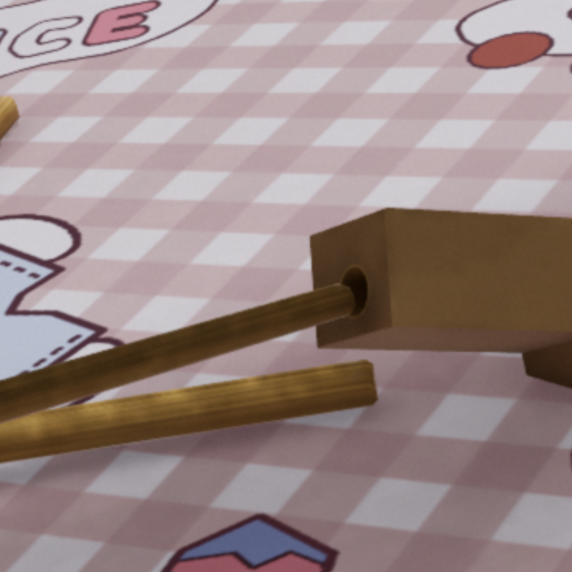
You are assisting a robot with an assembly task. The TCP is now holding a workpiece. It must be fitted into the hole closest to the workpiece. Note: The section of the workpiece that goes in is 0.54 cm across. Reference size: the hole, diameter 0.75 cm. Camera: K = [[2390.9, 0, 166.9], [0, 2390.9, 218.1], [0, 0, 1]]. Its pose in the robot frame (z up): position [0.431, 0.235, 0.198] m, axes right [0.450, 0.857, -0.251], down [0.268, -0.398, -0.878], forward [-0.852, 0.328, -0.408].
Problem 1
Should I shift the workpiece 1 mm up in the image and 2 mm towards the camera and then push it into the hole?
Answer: No. That move goes the wrong way. Swing the workpiece's rear end 17 degrees up in the image and 5 degrees towards the camera, pivoting on its leading end. Move the workpiece 1 mm up in the image and 2 mm away from the camera. Then guide it straight in.
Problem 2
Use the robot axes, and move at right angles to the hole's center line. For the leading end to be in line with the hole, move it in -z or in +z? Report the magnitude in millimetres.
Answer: 0 mm
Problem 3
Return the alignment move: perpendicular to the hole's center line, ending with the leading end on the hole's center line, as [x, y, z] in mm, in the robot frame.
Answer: [-1.8, 0.2, 0.4]
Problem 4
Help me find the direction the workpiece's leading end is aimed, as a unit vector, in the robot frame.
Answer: [0.00, 0.99, -0.17]
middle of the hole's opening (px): (354, 291)
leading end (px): (348, 297)
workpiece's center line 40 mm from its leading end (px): (110, 368)
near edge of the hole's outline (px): (368, 292)
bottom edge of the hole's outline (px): (353, 316)
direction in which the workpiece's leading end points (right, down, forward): [0.89, -0.24, 0.39]
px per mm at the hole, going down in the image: 6.6
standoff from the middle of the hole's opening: 2 mm
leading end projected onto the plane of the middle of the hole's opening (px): (359, 298)
